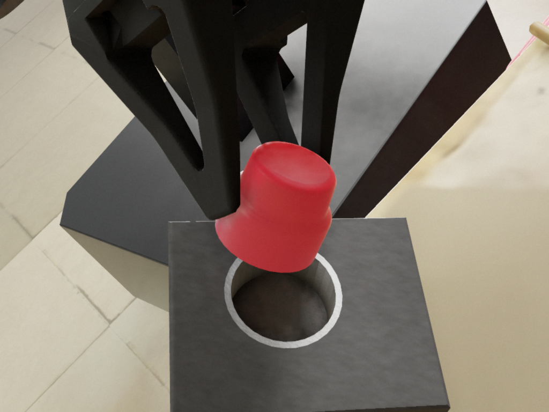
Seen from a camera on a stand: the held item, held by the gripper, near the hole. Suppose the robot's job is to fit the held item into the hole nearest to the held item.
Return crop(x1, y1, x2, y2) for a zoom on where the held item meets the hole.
crop(90, 80, 410, 400)
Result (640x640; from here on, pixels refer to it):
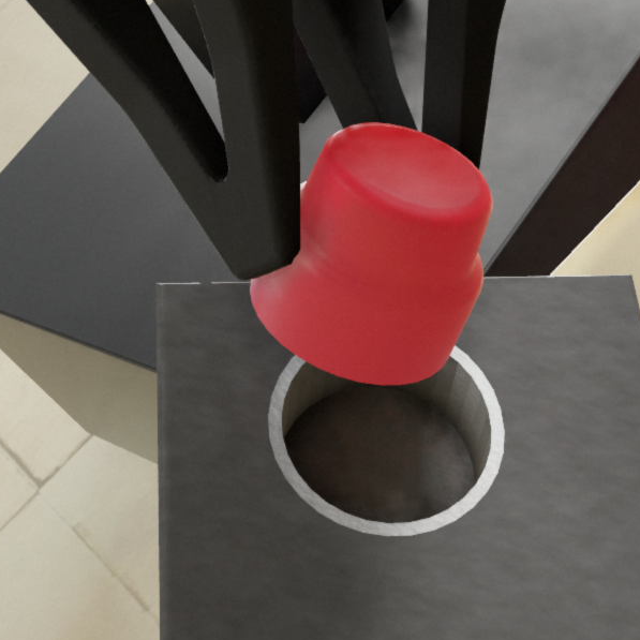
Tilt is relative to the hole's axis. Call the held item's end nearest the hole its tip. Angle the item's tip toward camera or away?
away
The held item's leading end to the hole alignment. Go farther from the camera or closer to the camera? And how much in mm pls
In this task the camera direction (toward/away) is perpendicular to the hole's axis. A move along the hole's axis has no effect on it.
Closer, 8.0 mm
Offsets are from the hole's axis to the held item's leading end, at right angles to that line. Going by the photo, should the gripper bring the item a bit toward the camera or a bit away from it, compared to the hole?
A bit toward the camera, 8.0 mm.
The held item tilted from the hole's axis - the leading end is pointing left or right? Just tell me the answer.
Left
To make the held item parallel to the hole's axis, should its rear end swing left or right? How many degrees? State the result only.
Left, 11°
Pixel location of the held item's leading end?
(350, 315)
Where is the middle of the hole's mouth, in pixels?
(387, 423)
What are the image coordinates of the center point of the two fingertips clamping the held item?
(357, 257)
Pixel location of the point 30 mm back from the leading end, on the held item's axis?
(413, 165)
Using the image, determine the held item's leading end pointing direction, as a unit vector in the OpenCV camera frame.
[-0.32, 0.77, 0.55]
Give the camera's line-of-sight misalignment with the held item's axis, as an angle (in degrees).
54°
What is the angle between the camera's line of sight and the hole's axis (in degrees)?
30°
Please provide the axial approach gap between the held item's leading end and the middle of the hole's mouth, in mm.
17.6 mm
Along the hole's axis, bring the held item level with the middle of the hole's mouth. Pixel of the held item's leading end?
(341, 373)
